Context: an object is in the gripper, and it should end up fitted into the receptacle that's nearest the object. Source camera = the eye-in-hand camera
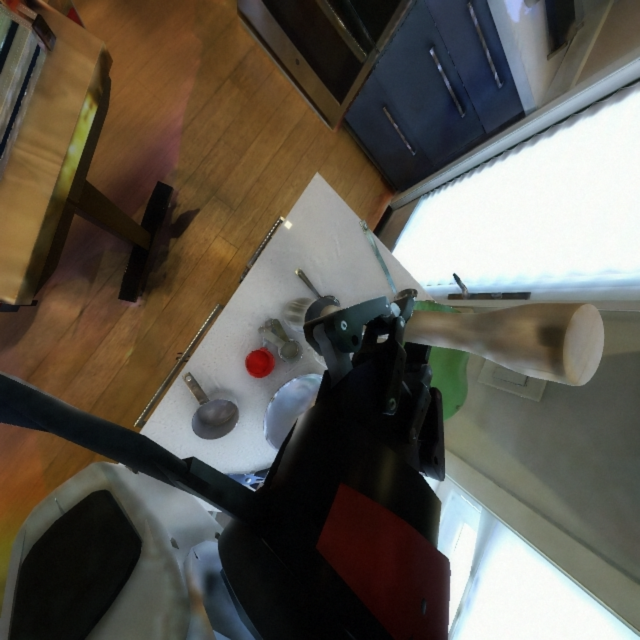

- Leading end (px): (330,316)
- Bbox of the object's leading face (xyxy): [319, 305, 341, 328]
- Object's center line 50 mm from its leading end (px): (343,318)
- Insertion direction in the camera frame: [-0.42, -0.10, 0.90]
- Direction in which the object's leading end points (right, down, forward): [-0.34, -0.06, 0.94]
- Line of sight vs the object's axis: 23°

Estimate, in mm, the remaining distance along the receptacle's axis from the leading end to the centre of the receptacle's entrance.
Can't tell exactly at this size: about 0 to 31 mm. A closer look would help.
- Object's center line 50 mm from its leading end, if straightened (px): (345,319)
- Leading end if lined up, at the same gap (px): (326,320)
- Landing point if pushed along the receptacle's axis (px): (329,316)

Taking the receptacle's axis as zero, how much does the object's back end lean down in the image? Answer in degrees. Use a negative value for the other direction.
-1

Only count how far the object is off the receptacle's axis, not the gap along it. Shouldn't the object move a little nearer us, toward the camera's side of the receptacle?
Yes

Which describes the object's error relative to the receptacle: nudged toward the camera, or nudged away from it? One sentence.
It's nudged away from the camera.

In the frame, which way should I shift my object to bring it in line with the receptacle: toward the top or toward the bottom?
bottom

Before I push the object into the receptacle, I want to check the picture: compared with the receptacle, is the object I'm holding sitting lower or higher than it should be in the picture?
higher

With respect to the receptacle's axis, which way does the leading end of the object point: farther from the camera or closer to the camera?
Farther
